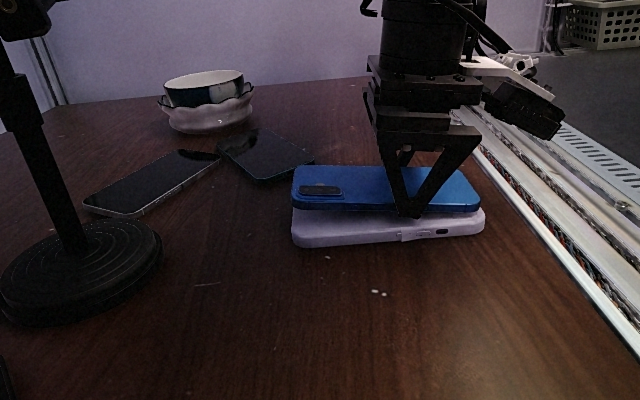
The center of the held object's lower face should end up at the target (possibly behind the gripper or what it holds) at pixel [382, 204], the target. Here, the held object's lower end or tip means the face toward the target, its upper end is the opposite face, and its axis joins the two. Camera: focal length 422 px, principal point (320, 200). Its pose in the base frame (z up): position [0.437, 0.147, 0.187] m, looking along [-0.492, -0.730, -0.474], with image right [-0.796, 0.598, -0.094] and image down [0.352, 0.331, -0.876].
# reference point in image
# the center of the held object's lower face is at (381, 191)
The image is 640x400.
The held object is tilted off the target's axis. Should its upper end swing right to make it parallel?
no
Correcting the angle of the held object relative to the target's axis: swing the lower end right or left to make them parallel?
right
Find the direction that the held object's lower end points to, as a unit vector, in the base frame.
[0.09, -0.05, -0.99]
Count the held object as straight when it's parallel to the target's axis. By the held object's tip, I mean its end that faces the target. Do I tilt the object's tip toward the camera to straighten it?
No.
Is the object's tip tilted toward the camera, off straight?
Yes.
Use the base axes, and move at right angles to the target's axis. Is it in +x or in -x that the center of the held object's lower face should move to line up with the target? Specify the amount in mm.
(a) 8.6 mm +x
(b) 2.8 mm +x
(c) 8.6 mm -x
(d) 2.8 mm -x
b
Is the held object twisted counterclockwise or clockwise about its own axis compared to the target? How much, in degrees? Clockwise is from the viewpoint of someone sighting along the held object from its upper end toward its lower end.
clockwise, 1°
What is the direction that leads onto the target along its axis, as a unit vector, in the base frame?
[0.00, 0.00, -1.00]
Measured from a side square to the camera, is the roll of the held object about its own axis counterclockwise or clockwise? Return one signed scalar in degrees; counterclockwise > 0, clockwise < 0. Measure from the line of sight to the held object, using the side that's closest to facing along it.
9
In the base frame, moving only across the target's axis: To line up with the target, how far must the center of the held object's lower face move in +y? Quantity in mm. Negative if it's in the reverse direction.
4.4
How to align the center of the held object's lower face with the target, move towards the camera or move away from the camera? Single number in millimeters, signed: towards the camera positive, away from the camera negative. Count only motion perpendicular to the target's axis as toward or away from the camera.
5.1
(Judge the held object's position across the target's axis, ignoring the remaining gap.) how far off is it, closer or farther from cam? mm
farther, 5.1 mm
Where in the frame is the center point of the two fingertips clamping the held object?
(400, 192)
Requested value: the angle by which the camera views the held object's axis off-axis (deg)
64°
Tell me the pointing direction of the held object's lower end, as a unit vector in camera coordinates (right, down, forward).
[-0.01, 0.89, 0.46]
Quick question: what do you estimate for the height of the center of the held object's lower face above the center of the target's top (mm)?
10.3 mm
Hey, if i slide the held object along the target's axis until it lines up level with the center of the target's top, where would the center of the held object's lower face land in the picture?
(381, 202)
